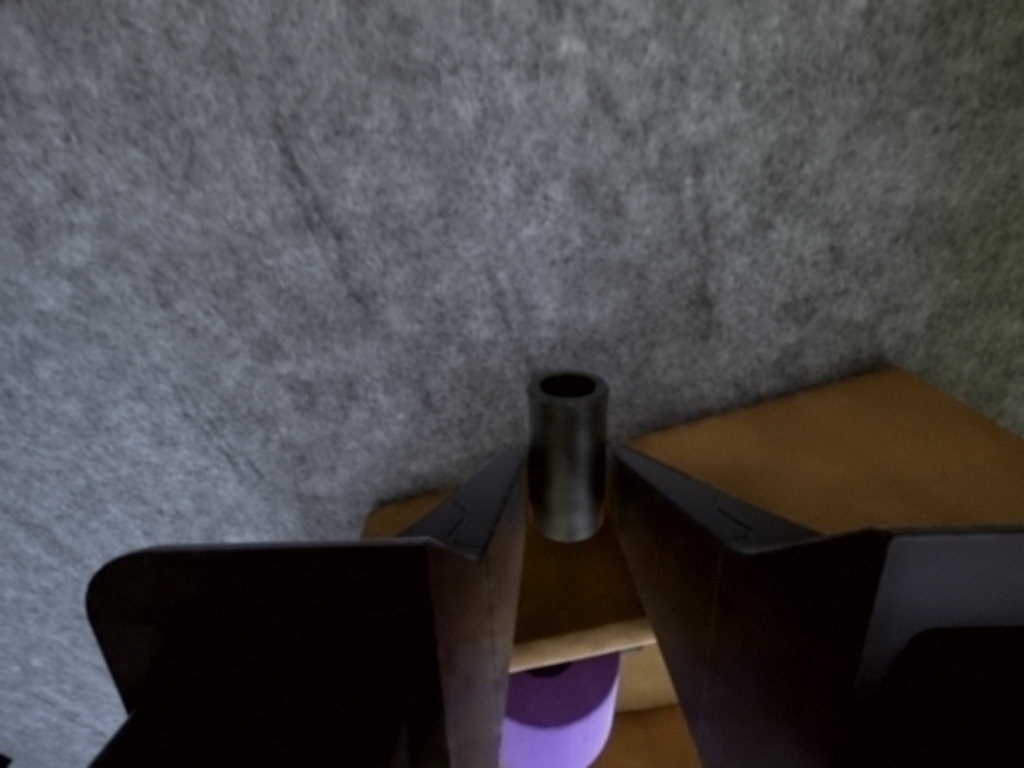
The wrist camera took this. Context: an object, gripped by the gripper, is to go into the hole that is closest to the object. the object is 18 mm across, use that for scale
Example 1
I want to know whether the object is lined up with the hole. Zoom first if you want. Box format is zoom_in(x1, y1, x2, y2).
zoom_in(250, 218, 800, 768)
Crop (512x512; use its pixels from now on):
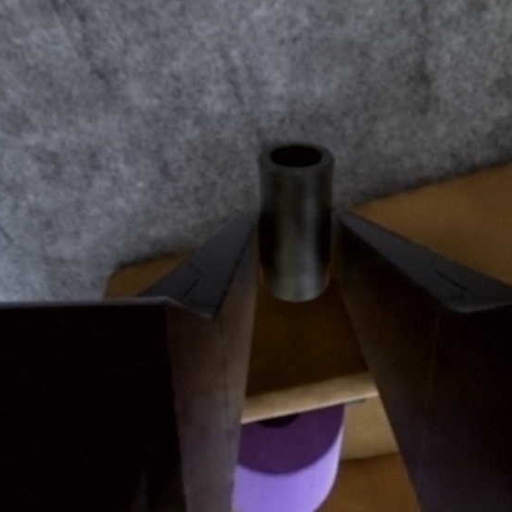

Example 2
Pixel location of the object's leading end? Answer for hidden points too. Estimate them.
(293, 278)

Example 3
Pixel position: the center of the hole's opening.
(272, 393)

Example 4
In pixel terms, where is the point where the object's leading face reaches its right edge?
(328, 279)

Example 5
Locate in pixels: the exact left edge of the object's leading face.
(260, 276)

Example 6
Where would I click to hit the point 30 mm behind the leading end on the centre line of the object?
(295, 178)

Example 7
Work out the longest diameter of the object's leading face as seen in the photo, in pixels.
68 px

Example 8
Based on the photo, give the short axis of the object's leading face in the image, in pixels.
46 px

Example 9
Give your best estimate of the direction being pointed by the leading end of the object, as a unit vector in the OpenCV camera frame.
[0.04, 0.91, 0.41]

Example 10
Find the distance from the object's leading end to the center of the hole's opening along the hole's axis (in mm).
56.3 mm

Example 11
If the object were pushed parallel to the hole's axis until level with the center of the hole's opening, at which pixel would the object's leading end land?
(288, 400)

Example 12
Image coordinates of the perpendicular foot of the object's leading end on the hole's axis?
(273, 271)

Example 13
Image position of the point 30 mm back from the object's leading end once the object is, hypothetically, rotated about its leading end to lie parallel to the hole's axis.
(297, 184)

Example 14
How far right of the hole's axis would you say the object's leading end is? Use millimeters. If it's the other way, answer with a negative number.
5.6

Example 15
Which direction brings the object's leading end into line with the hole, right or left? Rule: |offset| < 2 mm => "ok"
Left

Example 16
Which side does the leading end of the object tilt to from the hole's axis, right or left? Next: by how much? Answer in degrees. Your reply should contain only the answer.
Right, 1 degree

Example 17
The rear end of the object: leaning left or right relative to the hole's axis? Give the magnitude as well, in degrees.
Left, 1 degree

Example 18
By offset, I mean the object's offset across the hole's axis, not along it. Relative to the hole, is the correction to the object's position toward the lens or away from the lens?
Away from the lens

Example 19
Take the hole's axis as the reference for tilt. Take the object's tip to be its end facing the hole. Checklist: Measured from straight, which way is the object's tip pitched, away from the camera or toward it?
The tip is pitched 5° toward the camera.
